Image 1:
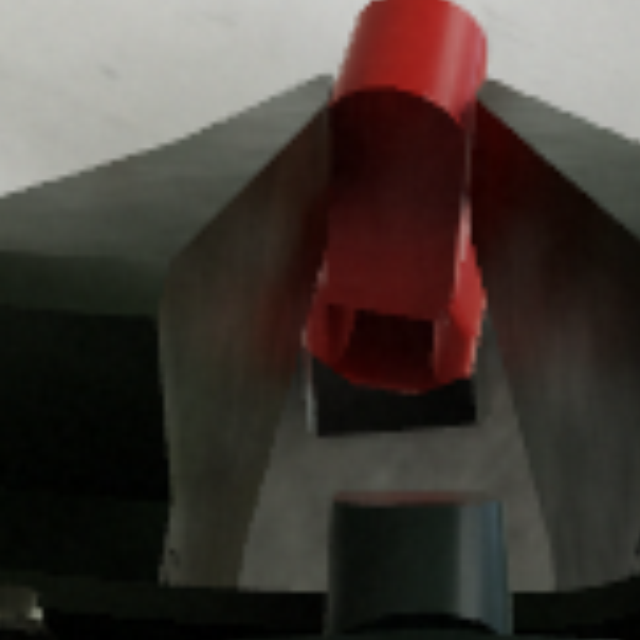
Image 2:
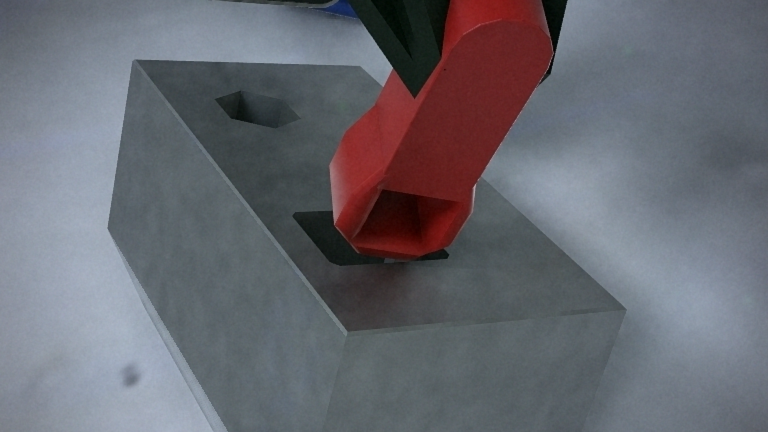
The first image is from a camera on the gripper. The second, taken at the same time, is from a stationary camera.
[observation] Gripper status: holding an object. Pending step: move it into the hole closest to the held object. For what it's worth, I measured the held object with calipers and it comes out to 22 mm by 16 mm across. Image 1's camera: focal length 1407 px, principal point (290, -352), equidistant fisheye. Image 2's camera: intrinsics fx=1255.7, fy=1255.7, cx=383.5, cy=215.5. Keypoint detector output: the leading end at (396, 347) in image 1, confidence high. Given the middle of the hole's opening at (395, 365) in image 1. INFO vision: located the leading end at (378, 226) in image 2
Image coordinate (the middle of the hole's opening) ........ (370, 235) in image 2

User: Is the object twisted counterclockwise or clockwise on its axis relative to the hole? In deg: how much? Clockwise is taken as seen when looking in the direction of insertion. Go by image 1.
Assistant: 16.3° clockwise
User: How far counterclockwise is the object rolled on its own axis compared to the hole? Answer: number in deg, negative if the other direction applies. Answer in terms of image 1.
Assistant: -16.3
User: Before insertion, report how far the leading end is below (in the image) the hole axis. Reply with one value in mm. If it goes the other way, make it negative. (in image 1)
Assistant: -2.0
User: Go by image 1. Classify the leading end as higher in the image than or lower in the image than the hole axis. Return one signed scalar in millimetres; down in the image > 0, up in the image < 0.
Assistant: -2.0
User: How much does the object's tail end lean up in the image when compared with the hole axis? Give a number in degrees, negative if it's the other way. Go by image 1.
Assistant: 22.6
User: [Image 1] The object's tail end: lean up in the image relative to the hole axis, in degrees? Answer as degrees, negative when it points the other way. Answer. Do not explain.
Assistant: 22.6
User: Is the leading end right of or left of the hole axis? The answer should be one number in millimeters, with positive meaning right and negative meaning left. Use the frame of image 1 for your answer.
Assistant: 0.2
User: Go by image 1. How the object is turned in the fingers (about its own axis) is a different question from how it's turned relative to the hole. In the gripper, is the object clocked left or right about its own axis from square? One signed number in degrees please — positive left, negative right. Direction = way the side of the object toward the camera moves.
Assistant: 11.3
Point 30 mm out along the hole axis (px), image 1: (396, 317)
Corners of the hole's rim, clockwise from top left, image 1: (301, 307), (478, 293), (492, 422), (308, 437)
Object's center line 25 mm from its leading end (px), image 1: (401, 234)
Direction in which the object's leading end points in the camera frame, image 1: [0.02, 0.89, 0.46]
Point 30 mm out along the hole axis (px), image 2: (409, 85)
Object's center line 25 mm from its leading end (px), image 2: (429, 135)
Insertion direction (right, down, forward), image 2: [-0.23, 0.87, 0.44]
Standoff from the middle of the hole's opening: 3.1 mm
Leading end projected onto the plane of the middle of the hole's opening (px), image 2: (374, 241)
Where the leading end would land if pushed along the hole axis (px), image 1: (396, 351)
